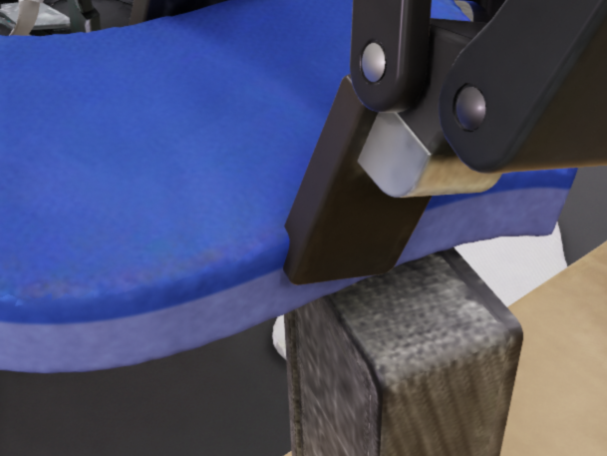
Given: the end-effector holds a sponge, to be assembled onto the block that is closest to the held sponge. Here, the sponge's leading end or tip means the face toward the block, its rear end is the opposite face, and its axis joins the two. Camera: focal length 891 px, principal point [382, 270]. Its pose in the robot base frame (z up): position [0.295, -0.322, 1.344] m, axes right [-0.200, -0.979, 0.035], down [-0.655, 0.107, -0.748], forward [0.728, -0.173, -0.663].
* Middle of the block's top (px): [394, 270]
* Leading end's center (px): [251, 183]
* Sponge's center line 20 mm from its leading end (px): [258, 101]
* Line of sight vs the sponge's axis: 49 degrees
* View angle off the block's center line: 48 degrees
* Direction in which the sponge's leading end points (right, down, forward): [-0.17, 0.68, 0.71]
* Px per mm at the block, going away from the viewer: 3.3
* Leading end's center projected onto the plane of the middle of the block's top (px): [255, 229]

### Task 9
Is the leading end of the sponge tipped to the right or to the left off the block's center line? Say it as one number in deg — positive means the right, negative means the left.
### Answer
-7

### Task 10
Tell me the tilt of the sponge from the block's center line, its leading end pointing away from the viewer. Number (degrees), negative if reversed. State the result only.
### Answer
+5

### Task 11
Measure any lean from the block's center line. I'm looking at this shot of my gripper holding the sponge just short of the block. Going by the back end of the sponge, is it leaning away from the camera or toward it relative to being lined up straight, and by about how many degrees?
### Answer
Toward the camera, 5°

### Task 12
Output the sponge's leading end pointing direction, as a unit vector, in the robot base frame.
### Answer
[0.11, 0.11, -0.99]

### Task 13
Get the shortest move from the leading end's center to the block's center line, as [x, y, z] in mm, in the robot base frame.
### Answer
[-17.3, -26.1, 0.0]

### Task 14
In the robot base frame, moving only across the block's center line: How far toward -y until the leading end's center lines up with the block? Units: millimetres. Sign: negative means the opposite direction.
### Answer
+26.1

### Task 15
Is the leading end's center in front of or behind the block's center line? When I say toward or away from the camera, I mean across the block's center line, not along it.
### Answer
Behind
